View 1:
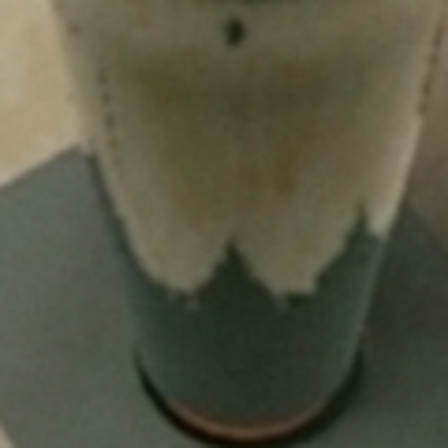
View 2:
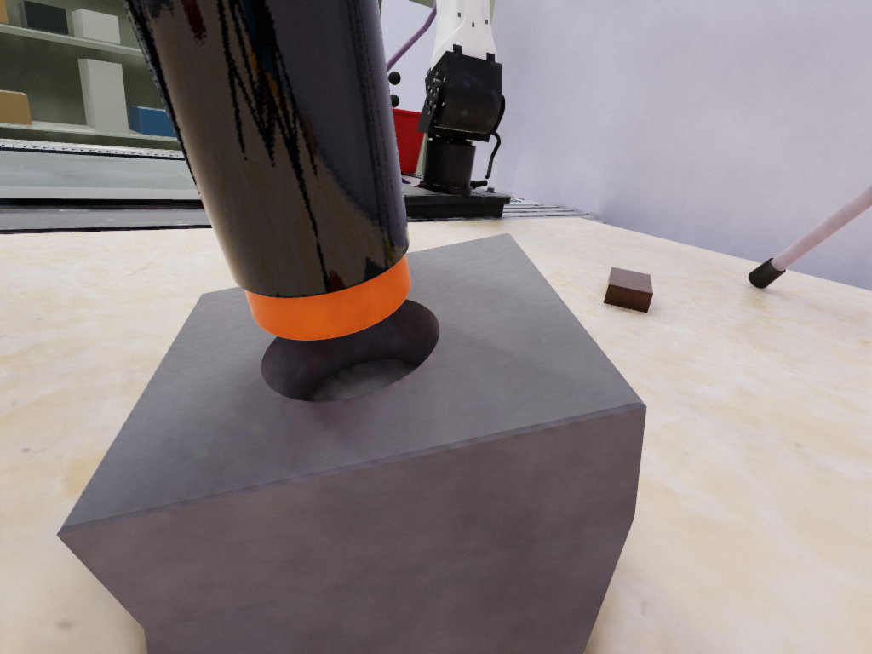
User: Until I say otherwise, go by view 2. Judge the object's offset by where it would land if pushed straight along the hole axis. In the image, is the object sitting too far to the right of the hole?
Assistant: No

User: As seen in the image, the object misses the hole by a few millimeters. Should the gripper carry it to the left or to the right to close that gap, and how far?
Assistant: To the right, 0.7 mm

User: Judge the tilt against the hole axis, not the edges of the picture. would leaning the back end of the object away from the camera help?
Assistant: yes

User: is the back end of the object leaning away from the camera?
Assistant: no

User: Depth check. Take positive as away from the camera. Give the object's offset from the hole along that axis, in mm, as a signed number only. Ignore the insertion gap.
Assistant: +1.6

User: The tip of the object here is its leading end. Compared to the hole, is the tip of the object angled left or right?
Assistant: Left.

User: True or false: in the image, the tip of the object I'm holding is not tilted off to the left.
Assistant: False

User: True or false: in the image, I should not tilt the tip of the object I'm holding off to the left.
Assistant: True
